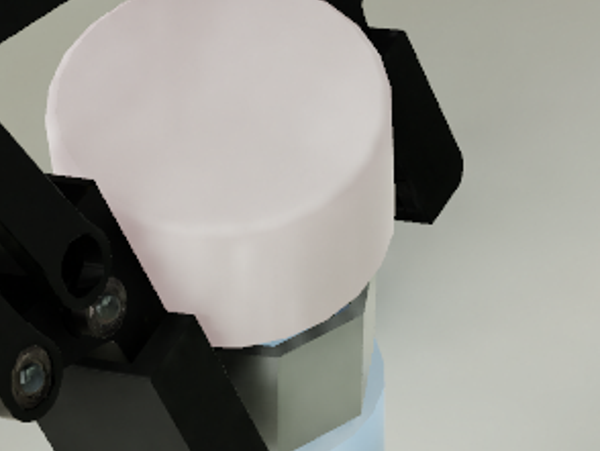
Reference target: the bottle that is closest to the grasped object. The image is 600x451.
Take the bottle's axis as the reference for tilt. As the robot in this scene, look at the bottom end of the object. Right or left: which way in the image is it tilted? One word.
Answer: right

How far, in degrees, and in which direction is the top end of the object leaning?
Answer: 3° to the left

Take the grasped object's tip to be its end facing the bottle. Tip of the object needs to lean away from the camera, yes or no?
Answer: No

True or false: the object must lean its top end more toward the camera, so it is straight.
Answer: False

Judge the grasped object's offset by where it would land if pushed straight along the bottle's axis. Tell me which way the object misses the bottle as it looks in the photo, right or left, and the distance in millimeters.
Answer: Left, 1.5 millimeters

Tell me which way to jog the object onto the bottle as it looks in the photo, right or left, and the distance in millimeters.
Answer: Right, 1.5 millimeters

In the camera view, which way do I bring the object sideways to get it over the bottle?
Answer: To the right
